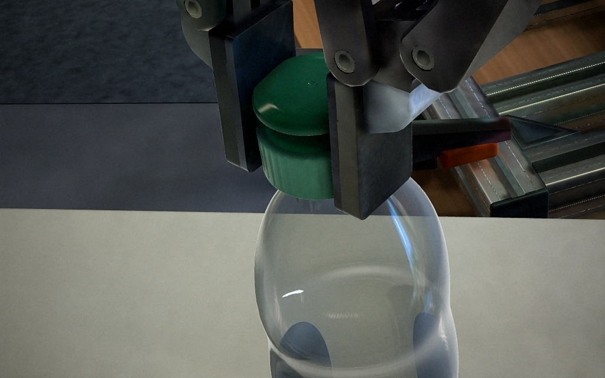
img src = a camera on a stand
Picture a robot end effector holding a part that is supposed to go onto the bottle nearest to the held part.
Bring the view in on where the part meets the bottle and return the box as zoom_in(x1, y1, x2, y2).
zoom_in(230, 40, 490, 300)
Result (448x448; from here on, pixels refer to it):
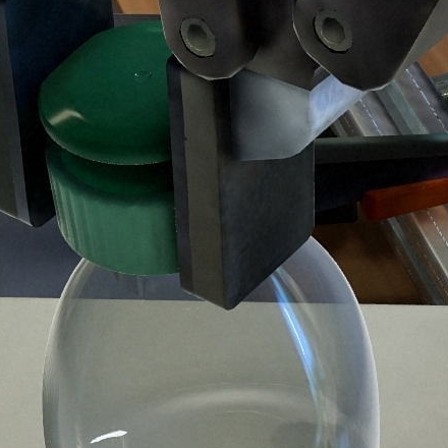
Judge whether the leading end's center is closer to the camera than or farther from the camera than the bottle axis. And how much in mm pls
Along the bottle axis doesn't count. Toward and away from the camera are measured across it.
5.8 mm closer
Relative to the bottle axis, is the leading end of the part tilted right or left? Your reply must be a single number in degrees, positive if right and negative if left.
0
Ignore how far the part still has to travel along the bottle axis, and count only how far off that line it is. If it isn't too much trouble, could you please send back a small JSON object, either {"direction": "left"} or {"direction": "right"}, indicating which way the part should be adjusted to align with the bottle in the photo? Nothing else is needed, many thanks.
{"direction": "right"}
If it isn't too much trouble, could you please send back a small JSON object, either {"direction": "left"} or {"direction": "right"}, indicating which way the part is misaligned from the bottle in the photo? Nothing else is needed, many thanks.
{"direction": "left"}
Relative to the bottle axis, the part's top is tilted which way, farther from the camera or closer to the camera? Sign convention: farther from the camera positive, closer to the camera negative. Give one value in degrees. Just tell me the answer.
0
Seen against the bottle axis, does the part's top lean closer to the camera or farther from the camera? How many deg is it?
0°
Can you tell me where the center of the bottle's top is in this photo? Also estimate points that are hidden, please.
[187, 248]
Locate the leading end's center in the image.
[163, 202]
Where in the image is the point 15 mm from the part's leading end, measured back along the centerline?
[149, 118]
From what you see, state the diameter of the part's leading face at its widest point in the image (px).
215
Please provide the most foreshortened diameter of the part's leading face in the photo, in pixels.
141
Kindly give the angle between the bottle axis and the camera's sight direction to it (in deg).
48
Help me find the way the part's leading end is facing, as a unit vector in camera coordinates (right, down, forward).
[0.14, 0.73, 0.67]
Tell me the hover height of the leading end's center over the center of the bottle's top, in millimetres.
14.5
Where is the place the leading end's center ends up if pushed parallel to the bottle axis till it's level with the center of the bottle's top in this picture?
[175, 277]
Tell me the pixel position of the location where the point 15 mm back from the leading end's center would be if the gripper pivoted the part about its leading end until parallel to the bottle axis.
[150, 117]
